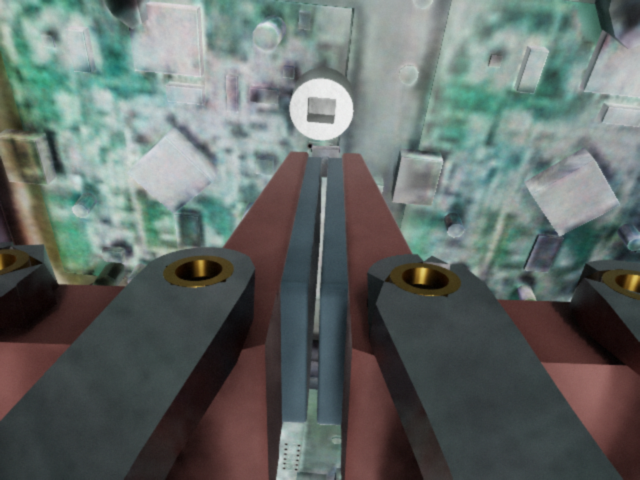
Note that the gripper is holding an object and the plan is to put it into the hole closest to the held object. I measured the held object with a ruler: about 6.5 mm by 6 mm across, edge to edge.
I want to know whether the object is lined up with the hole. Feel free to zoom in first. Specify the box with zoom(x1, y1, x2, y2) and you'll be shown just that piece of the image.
zoom(240, 50, 400, 210)
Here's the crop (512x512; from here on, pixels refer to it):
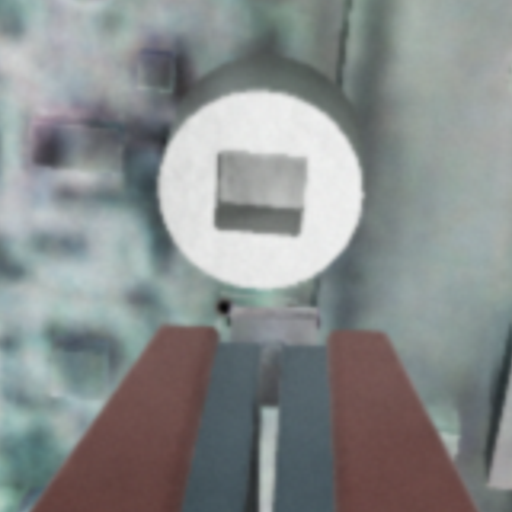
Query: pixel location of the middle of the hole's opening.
x=260, y=193
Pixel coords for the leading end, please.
x=274, y=341
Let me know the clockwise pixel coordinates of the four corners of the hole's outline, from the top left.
x=218, y=149, x=308, y=157, x=301, y=237, x=213, y=229
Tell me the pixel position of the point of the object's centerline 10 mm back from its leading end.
x=271, y=383
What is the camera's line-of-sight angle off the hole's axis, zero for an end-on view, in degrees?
21
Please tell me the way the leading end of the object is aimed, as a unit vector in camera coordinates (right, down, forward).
[0.03, -0.44, 0.90]
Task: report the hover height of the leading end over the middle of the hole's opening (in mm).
20
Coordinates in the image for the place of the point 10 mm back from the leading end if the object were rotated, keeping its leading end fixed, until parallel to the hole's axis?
x=267, y=406
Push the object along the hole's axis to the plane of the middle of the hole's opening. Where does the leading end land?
x=285, y=233
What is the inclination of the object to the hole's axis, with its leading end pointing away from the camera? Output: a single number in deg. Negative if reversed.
+10
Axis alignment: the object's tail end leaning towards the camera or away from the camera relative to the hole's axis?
towards
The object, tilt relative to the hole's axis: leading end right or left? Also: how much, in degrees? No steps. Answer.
0 degrees
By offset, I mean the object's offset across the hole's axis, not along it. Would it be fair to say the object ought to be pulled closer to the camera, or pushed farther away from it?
pulled
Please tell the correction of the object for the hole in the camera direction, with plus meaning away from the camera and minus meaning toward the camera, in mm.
-3 mm
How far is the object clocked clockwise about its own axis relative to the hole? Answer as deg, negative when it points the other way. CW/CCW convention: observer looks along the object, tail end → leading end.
-4
